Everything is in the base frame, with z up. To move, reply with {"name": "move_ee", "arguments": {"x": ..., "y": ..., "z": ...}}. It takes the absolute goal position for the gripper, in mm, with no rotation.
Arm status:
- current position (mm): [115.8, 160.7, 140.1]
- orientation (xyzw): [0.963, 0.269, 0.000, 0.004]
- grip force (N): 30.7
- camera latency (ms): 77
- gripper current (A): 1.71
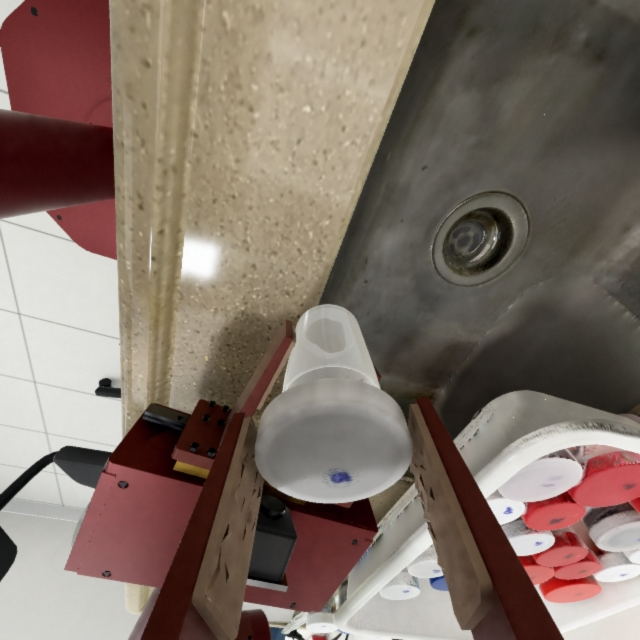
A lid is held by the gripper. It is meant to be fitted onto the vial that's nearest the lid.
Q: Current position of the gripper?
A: [115.8, 160.7, 140.1]
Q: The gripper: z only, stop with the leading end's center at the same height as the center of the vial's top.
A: {"name": "move_ee", "arguments": {"x": 115.8, "y": 160.7, "z": 118.8}}
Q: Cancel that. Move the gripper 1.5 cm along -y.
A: {"name": "move_ee", "arguments": {"x": 115.8, "y": 145.7, "z": 140.1}}
